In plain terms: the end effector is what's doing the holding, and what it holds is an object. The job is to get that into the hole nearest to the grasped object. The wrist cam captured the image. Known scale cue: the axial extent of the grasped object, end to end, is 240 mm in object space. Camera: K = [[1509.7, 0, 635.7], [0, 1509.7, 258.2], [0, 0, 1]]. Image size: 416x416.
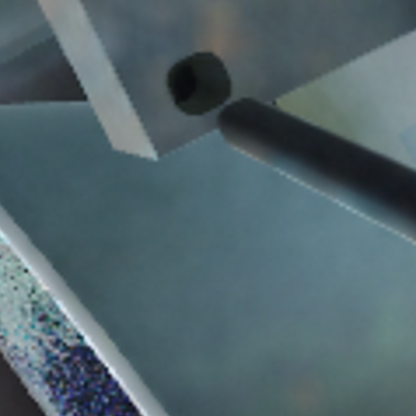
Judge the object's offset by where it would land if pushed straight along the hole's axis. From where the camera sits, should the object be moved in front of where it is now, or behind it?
behind
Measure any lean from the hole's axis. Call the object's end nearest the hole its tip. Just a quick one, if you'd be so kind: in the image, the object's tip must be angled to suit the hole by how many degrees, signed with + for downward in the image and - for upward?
+6°
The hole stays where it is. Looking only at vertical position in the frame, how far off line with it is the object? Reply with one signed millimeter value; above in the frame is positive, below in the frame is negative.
-5 mm
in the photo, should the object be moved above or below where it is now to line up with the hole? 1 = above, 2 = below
1
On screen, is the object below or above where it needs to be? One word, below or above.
below
